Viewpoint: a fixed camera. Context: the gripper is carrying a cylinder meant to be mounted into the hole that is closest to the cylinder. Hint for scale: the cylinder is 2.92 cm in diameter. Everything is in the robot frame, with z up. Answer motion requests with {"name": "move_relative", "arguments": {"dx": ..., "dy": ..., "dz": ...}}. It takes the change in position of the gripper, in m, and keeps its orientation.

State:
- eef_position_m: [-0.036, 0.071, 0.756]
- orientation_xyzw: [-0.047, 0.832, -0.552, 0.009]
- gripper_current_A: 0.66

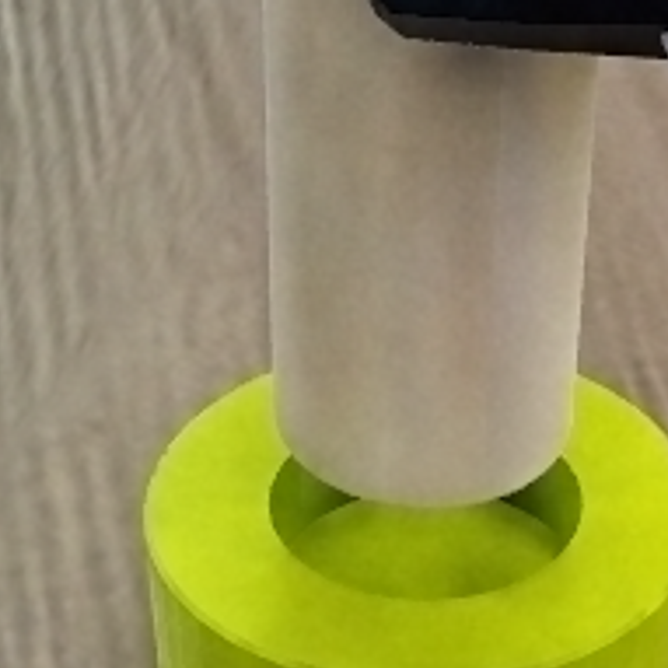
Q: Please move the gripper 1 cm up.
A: {"name": "move_relative", "arguments": {"dx": 0.000, "dy": 0.000, "dz": 0.010}}

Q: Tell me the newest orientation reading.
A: [-0.047, 0.832, -0.552, 0.009]

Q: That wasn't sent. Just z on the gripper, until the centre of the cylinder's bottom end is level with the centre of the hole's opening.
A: {"name": "move_relative", "arguments": {"dx": 0.000, "dy": 0.000, "dz": -0.011}}
